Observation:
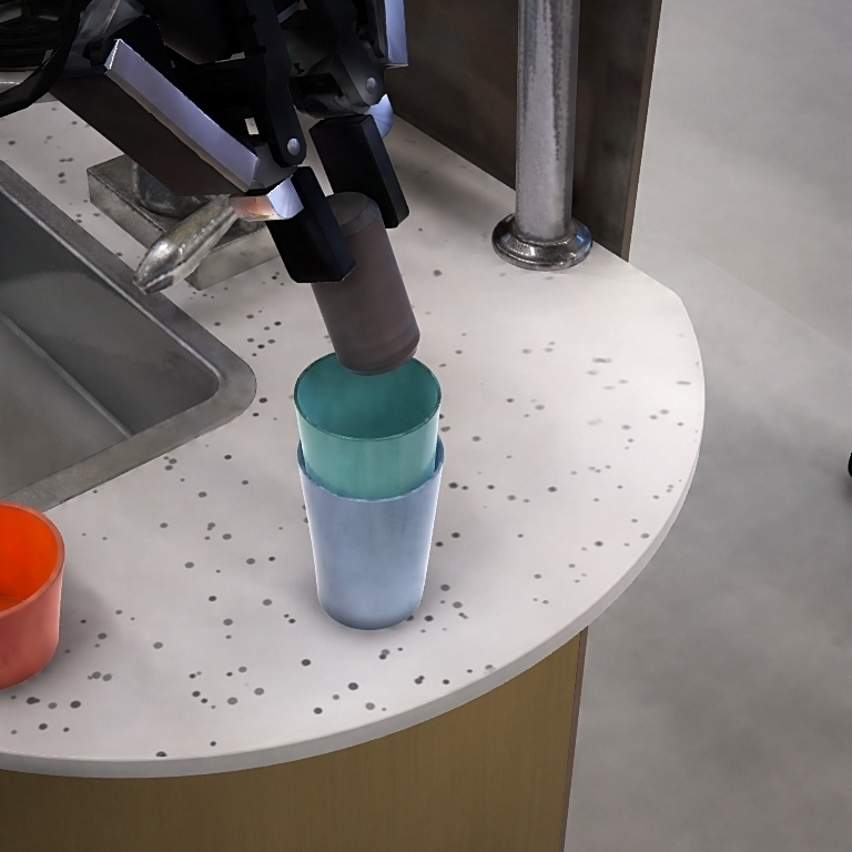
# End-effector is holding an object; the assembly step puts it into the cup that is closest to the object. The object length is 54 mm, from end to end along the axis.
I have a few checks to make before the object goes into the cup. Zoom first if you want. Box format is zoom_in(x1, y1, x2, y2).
zoom_in(260, 200, 560, 500)
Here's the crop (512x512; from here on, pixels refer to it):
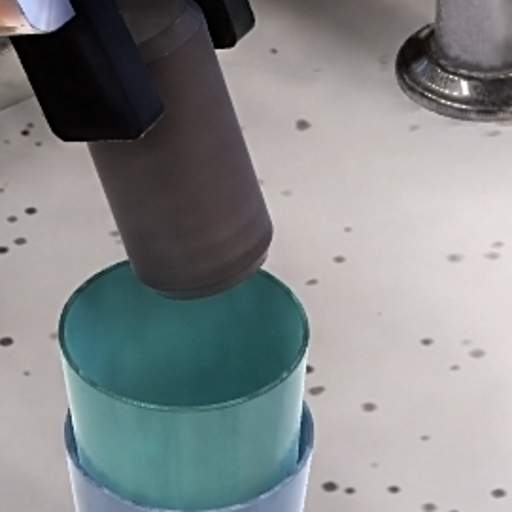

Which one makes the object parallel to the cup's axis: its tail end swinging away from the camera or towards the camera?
towards

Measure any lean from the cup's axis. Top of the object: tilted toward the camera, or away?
Away

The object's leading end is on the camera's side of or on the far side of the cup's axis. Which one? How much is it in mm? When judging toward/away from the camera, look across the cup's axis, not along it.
far side, 7.9 mm

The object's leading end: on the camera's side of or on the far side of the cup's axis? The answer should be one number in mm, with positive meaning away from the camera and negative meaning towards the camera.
7.9

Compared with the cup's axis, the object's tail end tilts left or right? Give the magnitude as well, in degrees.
left, 16.4°

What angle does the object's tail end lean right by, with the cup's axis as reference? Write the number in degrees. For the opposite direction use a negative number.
-16.4

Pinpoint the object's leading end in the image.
(208, 264)

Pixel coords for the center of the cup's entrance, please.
(184, 329)

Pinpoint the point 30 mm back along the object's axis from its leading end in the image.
(162, 130)

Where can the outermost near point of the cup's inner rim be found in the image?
(184, 407)

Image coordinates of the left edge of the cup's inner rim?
(63, 330)

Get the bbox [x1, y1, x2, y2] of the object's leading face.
[145, 227, 271, 302]
